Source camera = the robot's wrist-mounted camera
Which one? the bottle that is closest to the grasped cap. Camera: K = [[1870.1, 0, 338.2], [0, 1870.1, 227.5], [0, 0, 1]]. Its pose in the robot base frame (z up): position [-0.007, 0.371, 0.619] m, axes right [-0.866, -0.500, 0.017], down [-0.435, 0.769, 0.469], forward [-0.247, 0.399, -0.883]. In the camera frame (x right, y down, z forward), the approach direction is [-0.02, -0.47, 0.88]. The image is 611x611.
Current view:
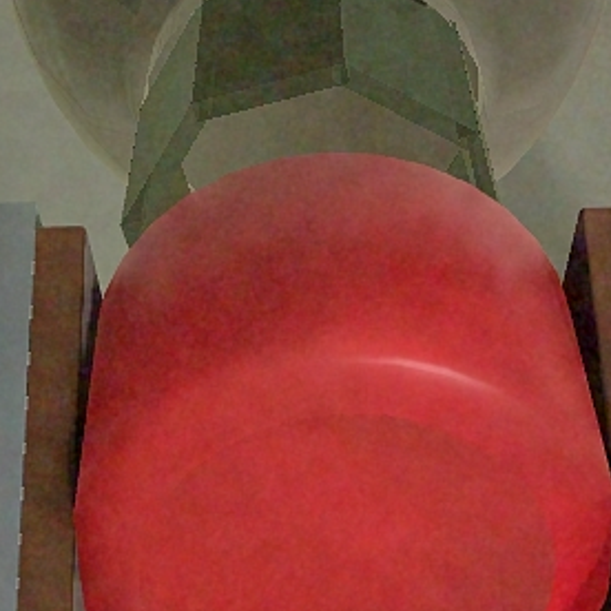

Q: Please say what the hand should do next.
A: Tilt the grasped cap's back end 3.9 degrees nearer to the camera, pivoting on its leading end. Move the grasped cap 0.8 mm to the left and 6.3 mm nearer to the camera. Then slide it straight on.
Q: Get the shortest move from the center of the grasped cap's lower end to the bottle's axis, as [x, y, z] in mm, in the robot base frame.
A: [3.9, -5.0, 0.0]
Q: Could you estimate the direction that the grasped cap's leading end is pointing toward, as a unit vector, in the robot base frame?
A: [0.05, -0.05, -1.00]
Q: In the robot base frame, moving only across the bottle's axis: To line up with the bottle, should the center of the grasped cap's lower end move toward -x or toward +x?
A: +x
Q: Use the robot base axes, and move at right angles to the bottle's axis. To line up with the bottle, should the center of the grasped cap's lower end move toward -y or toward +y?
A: -y
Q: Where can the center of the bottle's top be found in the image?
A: (319, 247)
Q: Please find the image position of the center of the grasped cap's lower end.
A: (333, 342)
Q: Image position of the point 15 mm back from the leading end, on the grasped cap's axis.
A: (342, 488)
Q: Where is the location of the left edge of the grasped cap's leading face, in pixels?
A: (103, 350)
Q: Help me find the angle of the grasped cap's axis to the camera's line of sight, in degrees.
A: 35.4 degrees
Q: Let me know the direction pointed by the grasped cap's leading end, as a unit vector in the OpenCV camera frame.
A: [-0.04, -0.53, 0.85]
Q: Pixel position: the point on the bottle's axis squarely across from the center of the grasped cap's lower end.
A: (319, 260)
